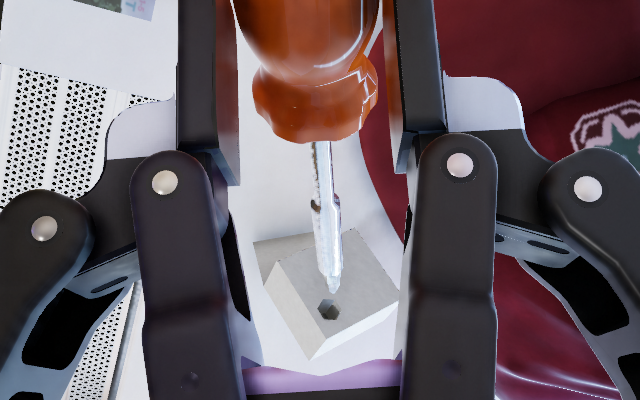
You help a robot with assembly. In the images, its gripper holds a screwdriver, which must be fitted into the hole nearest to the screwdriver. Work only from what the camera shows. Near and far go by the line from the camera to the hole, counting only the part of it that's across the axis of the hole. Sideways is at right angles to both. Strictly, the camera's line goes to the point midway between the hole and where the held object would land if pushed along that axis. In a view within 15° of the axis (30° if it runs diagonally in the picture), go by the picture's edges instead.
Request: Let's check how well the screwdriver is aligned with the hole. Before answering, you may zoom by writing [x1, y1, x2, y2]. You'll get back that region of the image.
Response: [280, 240, 390, 350]
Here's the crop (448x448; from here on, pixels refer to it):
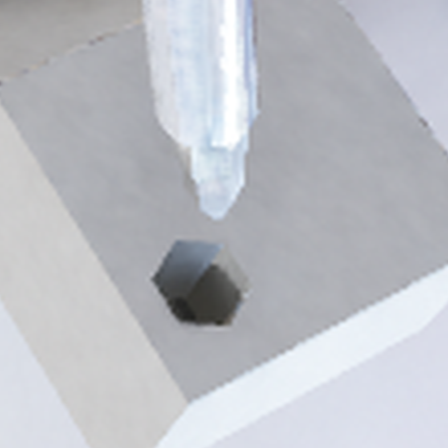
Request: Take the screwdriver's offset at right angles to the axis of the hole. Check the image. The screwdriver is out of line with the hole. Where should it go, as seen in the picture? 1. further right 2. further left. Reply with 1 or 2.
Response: 1
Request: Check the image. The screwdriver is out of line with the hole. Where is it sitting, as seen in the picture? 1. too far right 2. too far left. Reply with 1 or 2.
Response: 2
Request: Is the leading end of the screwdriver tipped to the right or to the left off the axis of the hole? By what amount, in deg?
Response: Right, 16°
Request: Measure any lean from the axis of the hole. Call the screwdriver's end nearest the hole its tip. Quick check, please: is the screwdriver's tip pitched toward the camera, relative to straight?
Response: No
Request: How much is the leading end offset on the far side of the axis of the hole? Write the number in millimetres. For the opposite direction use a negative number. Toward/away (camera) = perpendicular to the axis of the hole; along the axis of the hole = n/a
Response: -3.0
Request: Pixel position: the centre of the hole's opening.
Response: (202, 282)
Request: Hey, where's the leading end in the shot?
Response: (216, 211)
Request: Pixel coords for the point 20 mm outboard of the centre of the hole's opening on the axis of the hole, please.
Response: (268, 193)
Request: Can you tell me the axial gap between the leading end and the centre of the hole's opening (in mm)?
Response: 16.9 mm
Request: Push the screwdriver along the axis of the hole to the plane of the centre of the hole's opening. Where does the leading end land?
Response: (163, 286)
